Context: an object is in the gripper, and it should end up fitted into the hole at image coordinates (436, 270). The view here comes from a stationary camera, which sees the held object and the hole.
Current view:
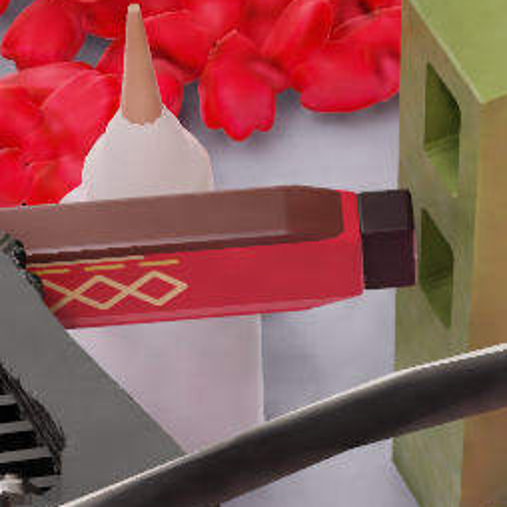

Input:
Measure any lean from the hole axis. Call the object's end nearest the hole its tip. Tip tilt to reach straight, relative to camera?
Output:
15° away from the camera.

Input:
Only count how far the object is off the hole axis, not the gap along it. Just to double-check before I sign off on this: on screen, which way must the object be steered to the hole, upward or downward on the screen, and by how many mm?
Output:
Downward, 5 mm

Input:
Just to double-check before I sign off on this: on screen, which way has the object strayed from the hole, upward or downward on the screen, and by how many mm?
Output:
Upward, 5 mm

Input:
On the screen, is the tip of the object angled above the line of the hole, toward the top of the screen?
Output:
No

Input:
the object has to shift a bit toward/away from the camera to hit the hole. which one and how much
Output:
away, 12 mm
